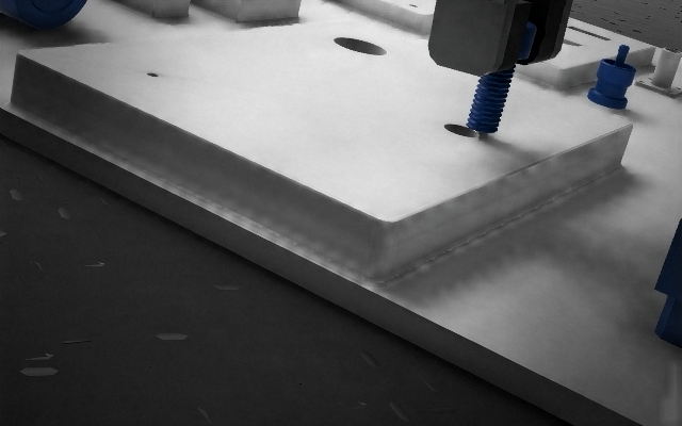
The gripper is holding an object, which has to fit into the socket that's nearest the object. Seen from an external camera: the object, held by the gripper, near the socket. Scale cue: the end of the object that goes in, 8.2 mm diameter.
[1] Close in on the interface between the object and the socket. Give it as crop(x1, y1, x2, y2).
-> crop(410, 60, 540, 190)
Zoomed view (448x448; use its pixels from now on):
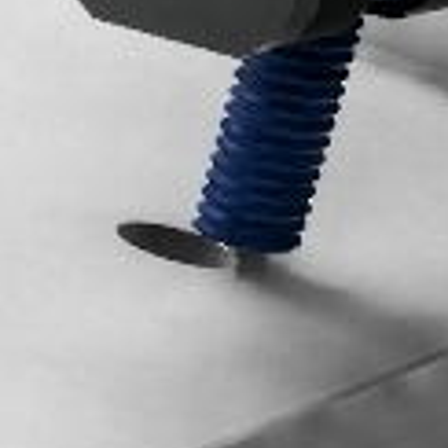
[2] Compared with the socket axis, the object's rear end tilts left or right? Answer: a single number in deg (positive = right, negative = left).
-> -1
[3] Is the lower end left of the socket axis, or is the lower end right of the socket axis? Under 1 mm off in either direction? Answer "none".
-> right
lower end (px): (245, 237)
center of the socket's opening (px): (177, 243)
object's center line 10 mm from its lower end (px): (281, 108)
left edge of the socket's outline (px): (118, 227)
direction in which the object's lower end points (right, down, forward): [-0.22, 0.91, 0.35]
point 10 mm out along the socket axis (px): (214, 116)
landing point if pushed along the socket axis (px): (238, 260)
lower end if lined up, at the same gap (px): (184, 220)
